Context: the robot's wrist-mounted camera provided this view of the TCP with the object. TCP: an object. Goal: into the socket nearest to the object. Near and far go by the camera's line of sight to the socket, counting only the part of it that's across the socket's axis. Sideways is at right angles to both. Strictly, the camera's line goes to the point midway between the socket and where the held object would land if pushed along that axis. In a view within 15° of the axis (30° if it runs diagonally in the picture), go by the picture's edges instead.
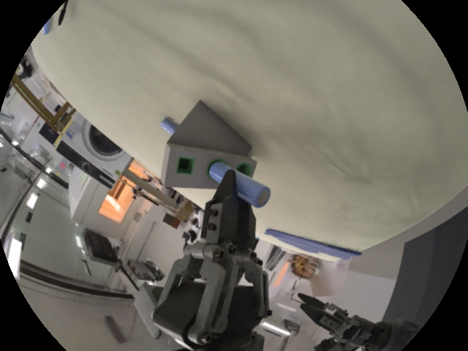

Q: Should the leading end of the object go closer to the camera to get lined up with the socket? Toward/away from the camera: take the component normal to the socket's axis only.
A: no

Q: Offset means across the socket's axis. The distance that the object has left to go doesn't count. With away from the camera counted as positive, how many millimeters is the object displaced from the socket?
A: -4.4 mm

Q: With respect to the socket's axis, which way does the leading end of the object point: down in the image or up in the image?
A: down

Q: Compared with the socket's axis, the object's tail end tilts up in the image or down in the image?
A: up

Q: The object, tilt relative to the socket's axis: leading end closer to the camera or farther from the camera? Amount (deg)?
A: closer, 3°

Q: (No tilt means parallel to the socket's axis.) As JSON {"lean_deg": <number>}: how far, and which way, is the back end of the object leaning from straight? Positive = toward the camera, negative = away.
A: {"lean_deg": -3}
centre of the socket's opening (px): (216, 169)
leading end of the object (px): (216, 170)
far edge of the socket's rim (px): (222, 174)
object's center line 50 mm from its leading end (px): (249, 190)
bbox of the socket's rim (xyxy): [208, 160, 225, 178]
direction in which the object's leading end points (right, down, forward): [-0.60, -0.34, 0.72]
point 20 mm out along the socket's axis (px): (226, 176)
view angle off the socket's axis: 34°
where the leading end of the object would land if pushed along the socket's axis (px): (213, 167)
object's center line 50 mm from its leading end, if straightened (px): (244, 192)
